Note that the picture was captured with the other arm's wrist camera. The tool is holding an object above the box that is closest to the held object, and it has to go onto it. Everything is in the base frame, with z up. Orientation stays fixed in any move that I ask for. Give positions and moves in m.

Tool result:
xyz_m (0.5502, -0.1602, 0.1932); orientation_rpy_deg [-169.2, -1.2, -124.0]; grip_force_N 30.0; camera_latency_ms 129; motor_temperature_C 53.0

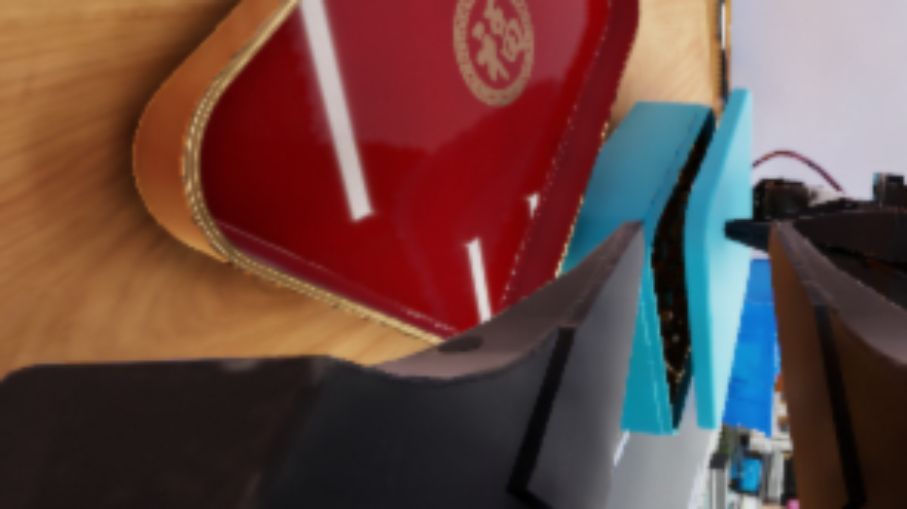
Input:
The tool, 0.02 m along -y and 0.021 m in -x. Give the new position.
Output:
(0.5292, -0.1802, 0.1932)
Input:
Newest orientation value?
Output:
[-169.2, -1.2, -124.0]
